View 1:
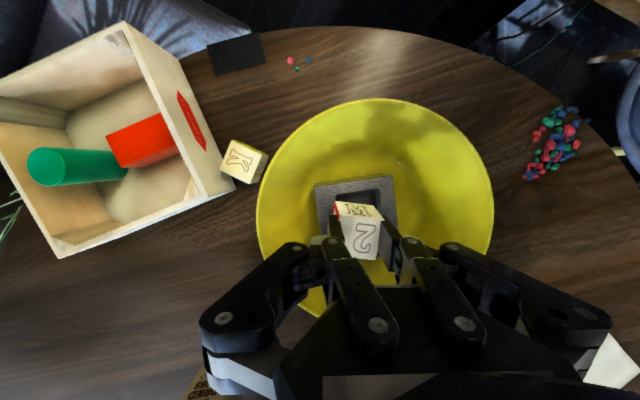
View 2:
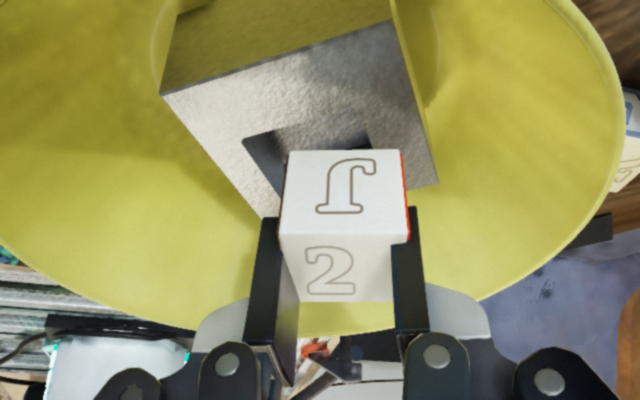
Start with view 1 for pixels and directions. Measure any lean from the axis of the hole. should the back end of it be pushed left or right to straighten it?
left

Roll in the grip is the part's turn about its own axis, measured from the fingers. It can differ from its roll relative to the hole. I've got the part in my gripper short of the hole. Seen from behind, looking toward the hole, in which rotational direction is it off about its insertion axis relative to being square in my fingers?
Clockwise

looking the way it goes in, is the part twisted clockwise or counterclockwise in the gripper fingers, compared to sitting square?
clockwise

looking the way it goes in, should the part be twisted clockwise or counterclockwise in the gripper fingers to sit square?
counterclockwise

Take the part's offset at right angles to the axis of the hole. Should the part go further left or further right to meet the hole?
right

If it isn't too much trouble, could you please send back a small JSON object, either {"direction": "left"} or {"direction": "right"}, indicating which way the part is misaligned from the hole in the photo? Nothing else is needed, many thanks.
{"direction": "left"}

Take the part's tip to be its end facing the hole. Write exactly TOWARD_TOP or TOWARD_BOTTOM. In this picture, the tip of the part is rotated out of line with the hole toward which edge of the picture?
TOWARD_TOP

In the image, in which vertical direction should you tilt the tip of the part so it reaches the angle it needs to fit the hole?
Down

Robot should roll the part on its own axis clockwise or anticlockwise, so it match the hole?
anticlockwise

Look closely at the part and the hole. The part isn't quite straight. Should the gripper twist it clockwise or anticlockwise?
anticlockwise

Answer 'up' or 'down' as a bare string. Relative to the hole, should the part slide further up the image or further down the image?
up

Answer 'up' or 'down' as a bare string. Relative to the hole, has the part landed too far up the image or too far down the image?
down
